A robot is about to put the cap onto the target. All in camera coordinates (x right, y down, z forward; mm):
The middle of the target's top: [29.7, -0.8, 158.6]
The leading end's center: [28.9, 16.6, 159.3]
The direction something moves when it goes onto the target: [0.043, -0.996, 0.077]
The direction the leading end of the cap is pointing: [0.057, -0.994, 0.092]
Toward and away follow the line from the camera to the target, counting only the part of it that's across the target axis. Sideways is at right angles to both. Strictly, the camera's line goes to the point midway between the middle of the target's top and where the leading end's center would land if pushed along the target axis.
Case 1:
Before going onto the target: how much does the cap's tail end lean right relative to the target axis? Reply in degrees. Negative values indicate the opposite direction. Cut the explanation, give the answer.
-1
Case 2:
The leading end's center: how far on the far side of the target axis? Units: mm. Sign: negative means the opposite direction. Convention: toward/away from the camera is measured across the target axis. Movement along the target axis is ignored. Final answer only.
2
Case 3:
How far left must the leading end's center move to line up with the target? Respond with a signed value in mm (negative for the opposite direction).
0
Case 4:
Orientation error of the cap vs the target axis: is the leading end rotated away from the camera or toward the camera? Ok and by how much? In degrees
Away, 1°
